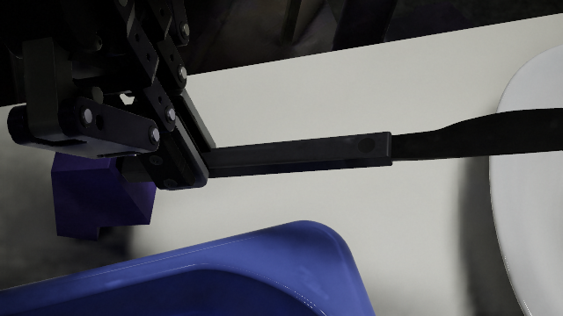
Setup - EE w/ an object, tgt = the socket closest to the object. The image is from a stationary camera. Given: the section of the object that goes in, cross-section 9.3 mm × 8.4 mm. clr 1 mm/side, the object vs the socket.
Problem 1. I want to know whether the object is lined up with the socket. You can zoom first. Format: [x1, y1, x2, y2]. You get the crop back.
[70, 120, 170, 220]
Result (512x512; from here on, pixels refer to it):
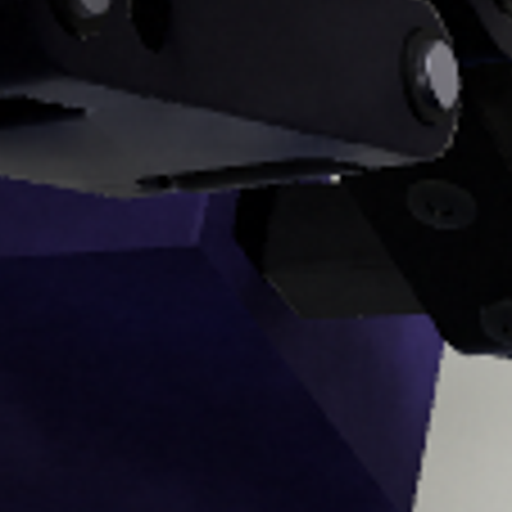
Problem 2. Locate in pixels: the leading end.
(286, 252)
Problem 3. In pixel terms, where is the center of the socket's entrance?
(266, 209)
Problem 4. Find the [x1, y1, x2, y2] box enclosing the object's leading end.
[257, 181, 314, 323]
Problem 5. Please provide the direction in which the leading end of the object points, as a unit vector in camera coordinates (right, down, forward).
[-0.96, 0.08, 0.28]
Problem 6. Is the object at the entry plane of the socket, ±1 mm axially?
No
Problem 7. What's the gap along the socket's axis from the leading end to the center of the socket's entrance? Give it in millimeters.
3.0 mm
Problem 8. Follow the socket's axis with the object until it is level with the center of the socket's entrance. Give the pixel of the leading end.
(251, 255)
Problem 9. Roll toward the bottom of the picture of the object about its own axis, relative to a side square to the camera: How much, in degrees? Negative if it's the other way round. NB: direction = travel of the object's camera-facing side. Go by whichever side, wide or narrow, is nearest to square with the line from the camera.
-32
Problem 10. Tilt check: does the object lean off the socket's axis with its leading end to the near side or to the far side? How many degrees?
0°
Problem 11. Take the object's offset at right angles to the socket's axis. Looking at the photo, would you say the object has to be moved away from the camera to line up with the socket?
Yes
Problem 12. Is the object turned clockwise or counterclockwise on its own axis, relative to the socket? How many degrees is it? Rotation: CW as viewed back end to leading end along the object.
Counterclockwise, 2°
